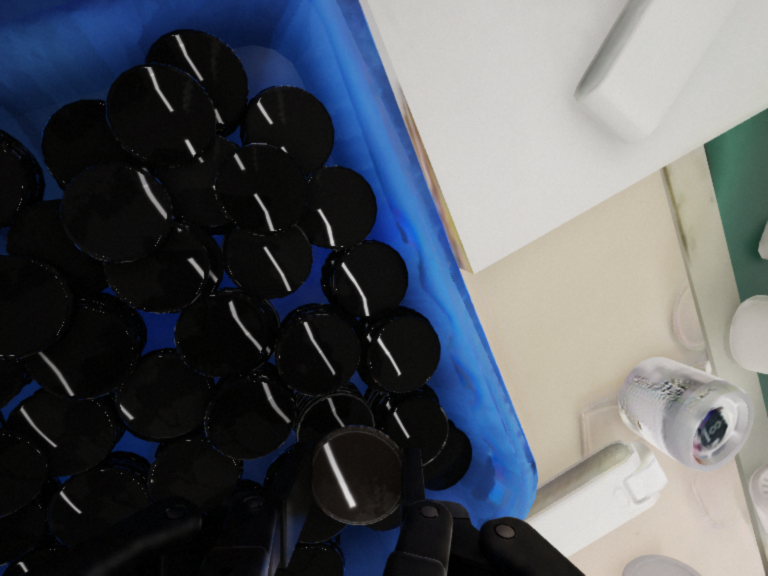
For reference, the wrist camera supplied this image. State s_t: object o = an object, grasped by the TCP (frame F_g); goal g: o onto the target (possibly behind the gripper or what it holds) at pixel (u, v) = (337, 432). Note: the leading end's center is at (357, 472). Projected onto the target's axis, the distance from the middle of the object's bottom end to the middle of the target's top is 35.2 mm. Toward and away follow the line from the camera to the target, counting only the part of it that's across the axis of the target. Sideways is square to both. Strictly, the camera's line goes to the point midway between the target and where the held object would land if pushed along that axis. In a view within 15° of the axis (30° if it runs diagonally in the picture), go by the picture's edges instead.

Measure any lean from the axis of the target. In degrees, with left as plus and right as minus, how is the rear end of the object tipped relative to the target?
+18°
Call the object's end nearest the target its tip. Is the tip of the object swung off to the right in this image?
Yes.
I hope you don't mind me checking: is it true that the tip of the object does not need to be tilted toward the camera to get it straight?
No
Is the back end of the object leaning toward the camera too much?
Yes
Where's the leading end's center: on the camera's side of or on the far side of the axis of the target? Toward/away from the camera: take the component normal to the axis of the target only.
camera's side
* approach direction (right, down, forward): [-0.32, -0.14, 0.94]
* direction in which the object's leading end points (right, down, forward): [0.06, -0.05, 1.00]
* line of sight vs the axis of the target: 30°
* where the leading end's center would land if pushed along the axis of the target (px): (337, 429)
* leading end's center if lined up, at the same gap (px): (358, 476)
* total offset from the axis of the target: 1.7 mm
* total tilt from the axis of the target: 23°
